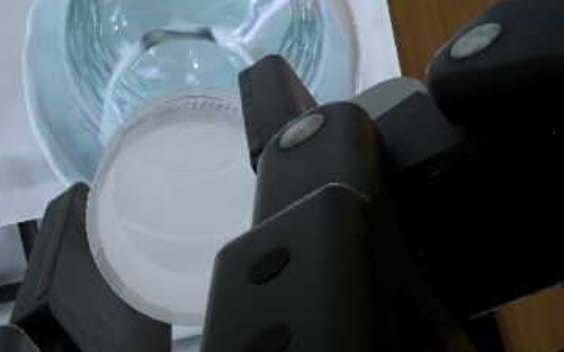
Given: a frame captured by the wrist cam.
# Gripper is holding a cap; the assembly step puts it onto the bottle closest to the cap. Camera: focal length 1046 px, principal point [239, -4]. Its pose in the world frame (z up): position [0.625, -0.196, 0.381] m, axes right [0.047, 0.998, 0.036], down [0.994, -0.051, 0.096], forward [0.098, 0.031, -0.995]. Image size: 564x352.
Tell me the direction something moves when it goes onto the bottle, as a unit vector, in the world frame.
[0.00, 0.00, -1.00]

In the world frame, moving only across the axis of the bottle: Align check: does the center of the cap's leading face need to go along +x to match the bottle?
no

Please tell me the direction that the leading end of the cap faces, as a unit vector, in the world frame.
[0.02, 0.06, -1.00]

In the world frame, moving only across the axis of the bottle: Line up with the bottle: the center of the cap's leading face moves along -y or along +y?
-y

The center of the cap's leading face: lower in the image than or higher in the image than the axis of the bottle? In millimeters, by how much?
lower, 8 mm

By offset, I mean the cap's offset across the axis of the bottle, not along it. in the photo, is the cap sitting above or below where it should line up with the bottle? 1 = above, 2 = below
2
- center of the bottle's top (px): [187, 124]
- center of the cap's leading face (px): [201, 190]
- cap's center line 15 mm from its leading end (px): [194, 223]
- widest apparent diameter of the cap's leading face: 211 px
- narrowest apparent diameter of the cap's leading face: 205 px
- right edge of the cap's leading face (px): [307, 191]
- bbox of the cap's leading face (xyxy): [96, 86, 306, 293]
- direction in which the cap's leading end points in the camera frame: [0.02, -0.08, 1.00]

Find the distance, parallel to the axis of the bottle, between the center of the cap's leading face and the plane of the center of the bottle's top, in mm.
Can't tell exactly from nearly end-on: probably 0 to 16 mm. A side view would settle it.
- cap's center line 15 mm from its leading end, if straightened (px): [201, 225]
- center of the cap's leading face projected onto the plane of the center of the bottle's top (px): [201, 178]
